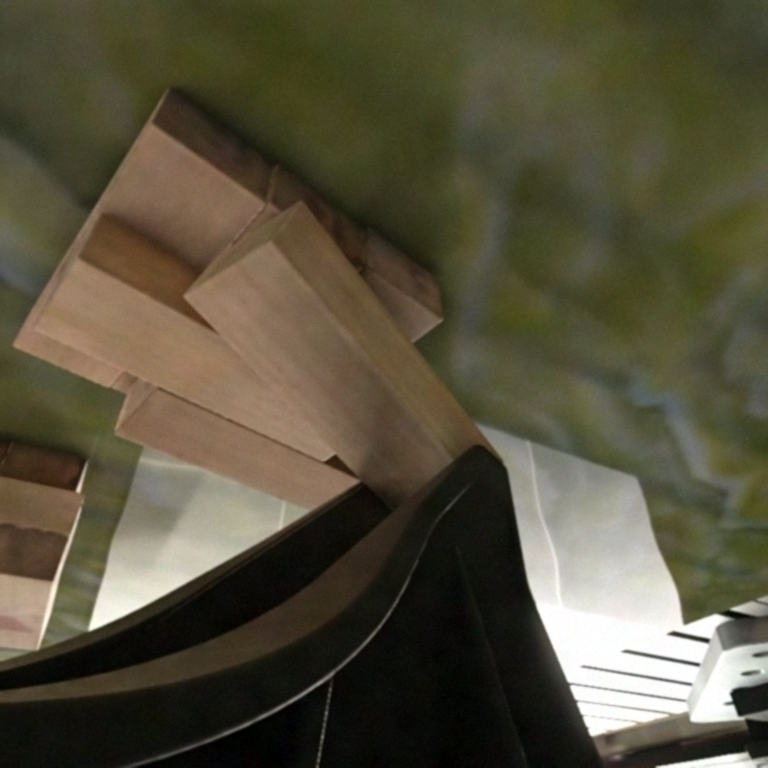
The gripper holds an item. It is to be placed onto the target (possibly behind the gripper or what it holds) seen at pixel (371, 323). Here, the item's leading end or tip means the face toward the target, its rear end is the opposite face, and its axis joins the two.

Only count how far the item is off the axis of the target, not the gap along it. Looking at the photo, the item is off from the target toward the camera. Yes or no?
Yes
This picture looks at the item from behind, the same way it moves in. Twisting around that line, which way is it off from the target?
Clockwise.
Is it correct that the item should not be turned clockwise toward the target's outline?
Yes
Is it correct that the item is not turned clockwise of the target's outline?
No
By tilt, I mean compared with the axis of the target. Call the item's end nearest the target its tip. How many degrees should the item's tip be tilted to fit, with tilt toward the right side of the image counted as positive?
-15.3°
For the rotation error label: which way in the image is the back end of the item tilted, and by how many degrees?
Left, 15.3°
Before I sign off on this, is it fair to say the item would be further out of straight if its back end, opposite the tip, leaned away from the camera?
No
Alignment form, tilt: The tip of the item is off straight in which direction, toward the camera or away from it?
The tip is off straight by 5.5° away from the camera.
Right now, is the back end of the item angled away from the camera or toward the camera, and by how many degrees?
Toward the camera, 5.5 degrees
